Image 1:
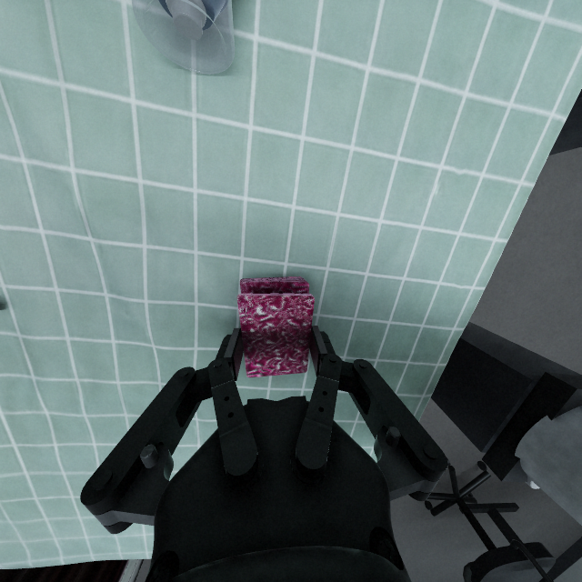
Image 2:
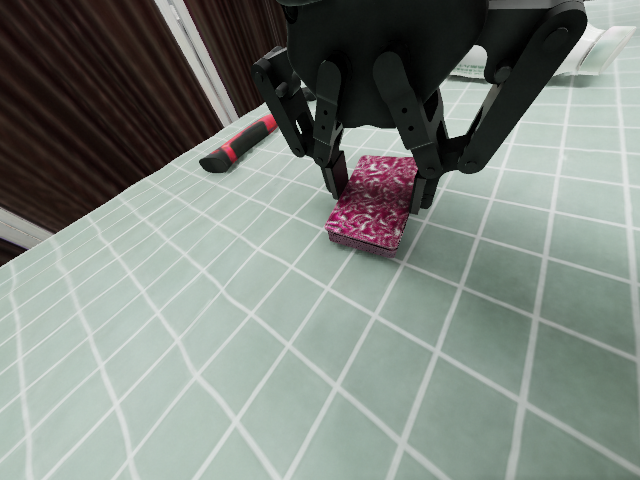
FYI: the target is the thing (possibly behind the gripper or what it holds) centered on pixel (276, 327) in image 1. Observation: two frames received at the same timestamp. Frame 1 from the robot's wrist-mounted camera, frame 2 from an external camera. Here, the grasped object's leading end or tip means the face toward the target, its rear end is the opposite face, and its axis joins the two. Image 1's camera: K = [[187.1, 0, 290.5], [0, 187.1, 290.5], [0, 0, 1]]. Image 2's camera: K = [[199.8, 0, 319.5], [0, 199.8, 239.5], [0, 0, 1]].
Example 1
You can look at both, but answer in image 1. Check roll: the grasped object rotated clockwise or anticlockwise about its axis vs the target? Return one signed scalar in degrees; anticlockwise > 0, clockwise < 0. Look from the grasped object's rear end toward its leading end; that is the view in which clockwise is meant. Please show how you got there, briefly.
Across its leading end, its midline runs from [242, 338] to [309, 335]
Matched to the target, that would run from [242, 338] to [309, 336]
So it's rolled about 0°
Answer: 0

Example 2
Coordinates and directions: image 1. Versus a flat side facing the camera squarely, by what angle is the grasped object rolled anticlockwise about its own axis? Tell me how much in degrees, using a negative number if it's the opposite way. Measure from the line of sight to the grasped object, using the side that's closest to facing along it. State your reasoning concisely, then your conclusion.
Across its leading end, its midline runs from [242, 338] to [309, 335]
Square to the camera, that would run from [242, 338] to [309, 336]
So it's rolled about 1° anticlockwise
Answer: +1

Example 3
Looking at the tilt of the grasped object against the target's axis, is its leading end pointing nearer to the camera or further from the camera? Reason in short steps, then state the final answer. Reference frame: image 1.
If it were straight, the grasped object would be seen about 32° from end-on
It's seen about 42° from end-on
Its rear end leans 42 - 32 = 10° further from the camera, so its leading end points nearer to the camera
Answer: nearer

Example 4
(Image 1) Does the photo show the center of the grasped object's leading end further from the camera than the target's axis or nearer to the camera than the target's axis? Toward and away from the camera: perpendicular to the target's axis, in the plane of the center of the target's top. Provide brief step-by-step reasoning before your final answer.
Image 1: leading end at [276, 337], target at [276, 327]
Image 2: leading end at [375, 196], target at [376, 204]
Let g be the gap along the axis, d the offset away from image 1's camera, and s the offset to the right in image 1
s ≈ 0.4 mm
In image 1 it looks 8.0 mm out along the axis: 0.49 g + 0.87 d = 8.0
In image 2 it looks 6.3 mm out along the axis: 0.73 g - 0.65 d - 0.21 s = 6.3
Solving: g = 11.3 mm, d = 2.8 mm
Answer: further

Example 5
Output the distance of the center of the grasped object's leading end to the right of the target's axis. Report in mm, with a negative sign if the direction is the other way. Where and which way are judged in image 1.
+0.4

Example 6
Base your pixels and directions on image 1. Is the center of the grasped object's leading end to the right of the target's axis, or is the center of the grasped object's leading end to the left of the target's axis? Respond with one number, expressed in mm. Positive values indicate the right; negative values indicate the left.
+0.4
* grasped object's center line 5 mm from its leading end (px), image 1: [276, 341]
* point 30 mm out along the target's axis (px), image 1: [276, 347]
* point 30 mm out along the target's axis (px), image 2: [377, 175]
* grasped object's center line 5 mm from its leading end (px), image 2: [375, 192]
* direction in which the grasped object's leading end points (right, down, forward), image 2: [0.28, 0.47, 0.84]
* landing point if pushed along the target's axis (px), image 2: [375, 206]
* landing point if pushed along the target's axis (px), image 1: [276, 330]
